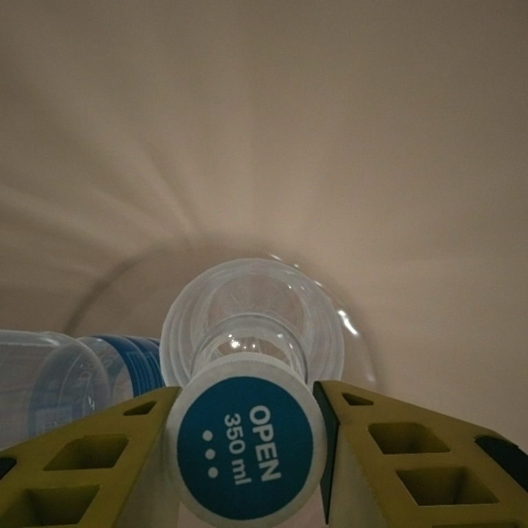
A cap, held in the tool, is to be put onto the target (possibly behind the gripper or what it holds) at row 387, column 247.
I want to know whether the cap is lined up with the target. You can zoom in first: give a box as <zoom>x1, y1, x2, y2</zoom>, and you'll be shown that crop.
<zoom>70, 200, 380, 510</zoom>
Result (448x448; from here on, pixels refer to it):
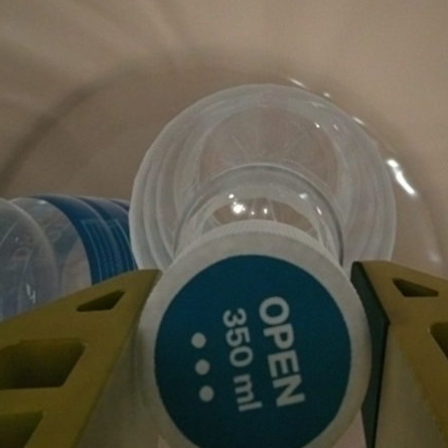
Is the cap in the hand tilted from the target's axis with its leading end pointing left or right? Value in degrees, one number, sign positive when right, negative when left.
-1
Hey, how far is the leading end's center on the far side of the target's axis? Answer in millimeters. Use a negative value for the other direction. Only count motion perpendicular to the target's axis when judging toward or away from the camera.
7
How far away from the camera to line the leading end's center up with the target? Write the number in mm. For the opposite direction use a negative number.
-7
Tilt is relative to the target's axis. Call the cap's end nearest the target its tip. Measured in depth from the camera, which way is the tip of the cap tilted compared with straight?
Away from the camera
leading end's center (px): (255, 323)
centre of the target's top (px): (256, 270)
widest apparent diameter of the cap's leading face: 214 px
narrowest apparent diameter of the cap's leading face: 204 px
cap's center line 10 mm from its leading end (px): (254, 344)
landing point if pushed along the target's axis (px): (256, 316)
